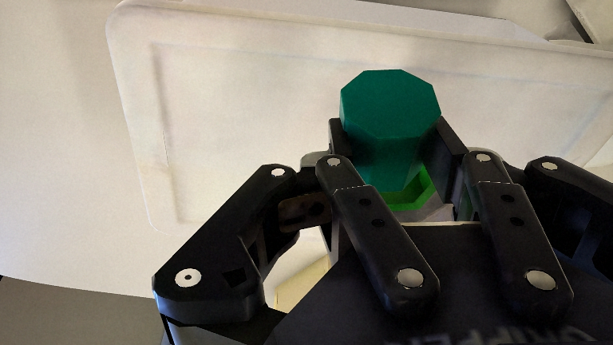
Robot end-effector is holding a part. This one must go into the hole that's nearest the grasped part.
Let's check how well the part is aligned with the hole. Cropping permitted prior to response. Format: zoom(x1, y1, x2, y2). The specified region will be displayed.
zoom(290, 40, 520, 270)
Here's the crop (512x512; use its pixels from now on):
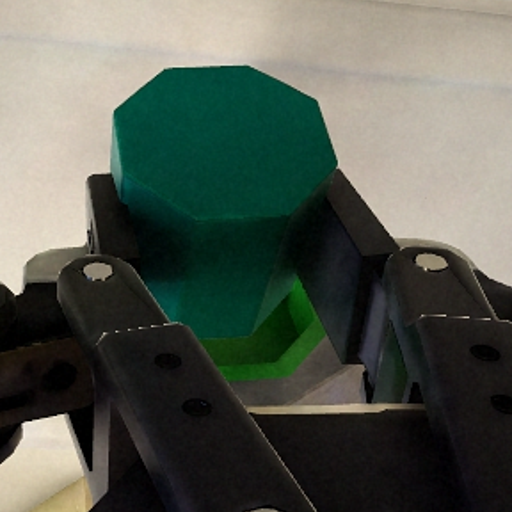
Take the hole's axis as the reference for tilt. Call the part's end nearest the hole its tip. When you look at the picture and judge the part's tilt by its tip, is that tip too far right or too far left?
The tip is too far left.
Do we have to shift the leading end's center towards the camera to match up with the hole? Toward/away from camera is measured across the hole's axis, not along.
No
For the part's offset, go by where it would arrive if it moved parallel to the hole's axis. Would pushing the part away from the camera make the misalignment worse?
No
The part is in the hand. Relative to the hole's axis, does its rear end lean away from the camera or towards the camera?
Towards
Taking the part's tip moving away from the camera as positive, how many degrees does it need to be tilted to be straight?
-10.8°
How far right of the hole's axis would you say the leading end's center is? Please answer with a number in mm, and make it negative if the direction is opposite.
-6
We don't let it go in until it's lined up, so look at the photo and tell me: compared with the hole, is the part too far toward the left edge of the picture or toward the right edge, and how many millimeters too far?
Toward the left edge, 6 mm
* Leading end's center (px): (195, 266)
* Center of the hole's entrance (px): (218, 299)
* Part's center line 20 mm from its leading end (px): (208, 206)
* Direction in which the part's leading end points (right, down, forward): [0.03, 0.56, 0.83]
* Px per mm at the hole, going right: 4.5
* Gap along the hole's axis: 12 mm
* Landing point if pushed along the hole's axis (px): (191, 306)
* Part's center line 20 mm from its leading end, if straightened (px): (203, 192)
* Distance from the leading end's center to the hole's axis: 6 mm
